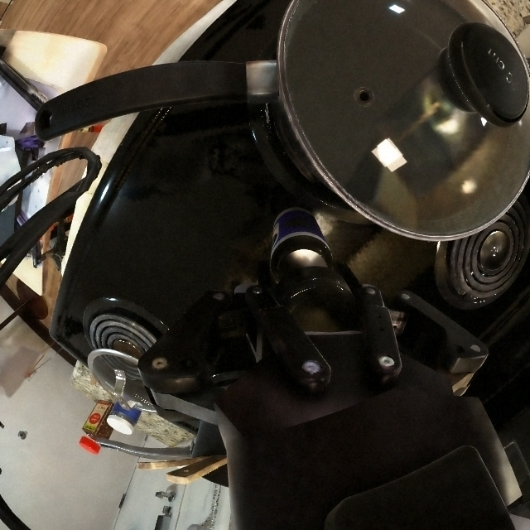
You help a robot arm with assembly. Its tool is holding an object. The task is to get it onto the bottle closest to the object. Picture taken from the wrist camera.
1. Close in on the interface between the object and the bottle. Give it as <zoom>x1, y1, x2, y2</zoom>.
<zoom>260, 220, 380, 340</zoom>
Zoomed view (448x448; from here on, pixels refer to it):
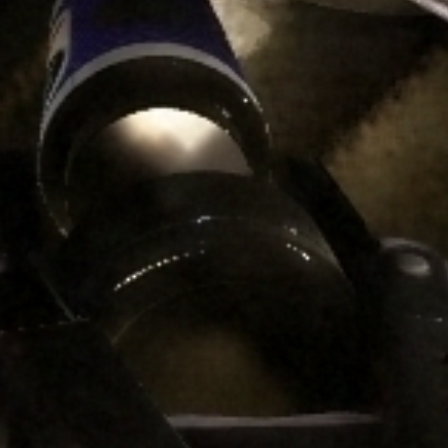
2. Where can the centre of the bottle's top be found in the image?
(160, 197)
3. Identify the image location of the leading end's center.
(187, 301)
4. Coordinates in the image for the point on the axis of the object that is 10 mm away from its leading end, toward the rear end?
(200, 342)
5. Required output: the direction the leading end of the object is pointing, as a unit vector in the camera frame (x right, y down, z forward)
[-0.04, -0.45, 0.89]
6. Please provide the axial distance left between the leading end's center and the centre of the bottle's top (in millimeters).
34.0
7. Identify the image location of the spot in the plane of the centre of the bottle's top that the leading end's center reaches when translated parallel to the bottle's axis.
(169, 197)
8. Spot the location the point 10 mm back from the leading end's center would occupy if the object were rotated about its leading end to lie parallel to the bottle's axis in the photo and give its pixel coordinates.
(193, 341)
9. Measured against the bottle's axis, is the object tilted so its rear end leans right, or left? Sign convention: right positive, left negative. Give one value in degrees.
+5
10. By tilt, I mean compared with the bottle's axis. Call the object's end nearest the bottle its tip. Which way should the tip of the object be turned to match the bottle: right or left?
Right
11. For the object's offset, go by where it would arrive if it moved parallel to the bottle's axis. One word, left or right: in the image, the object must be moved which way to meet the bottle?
left
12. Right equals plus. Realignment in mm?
-1.6 mm
